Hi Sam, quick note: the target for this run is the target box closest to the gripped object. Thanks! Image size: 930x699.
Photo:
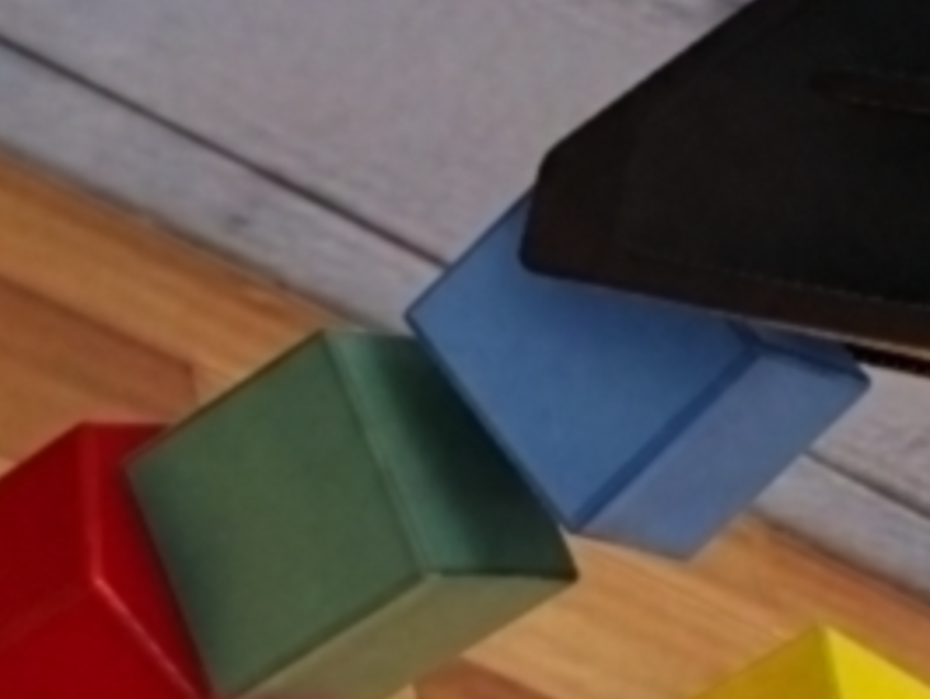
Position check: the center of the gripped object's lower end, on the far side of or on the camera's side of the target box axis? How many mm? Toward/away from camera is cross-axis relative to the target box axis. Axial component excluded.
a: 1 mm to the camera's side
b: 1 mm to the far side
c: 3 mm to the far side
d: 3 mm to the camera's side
c
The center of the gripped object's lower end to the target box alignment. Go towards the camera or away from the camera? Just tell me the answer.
towards
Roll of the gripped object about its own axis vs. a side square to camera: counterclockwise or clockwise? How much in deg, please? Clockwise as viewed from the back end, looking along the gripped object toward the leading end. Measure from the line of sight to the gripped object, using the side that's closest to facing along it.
clockwise, 23°
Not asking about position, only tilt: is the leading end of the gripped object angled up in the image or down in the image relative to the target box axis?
down
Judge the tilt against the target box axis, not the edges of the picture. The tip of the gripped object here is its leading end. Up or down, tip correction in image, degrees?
Up 11°
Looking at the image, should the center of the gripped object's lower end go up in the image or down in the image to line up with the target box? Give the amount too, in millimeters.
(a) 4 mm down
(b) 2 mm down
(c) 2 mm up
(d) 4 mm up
d
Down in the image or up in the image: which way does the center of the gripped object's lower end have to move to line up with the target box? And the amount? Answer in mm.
up, 4 mm
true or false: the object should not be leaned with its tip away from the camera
false
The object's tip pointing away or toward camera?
toward
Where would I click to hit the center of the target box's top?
[456, 452]
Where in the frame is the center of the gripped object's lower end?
[543, 442]
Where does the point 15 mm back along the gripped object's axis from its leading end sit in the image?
[646, 342]
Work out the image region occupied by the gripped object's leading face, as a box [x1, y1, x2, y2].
[394, 313, 688, 567]
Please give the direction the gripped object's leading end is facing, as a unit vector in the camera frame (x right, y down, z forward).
[-0.68, 0.67, 0.29]
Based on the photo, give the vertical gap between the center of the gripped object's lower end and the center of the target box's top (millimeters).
7 mm
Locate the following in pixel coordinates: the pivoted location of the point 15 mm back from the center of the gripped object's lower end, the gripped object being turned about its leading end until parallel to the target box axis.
[654, 371]
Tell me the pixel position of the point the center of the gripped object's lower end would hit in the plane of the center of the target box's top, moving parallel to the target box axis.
[488, 476]
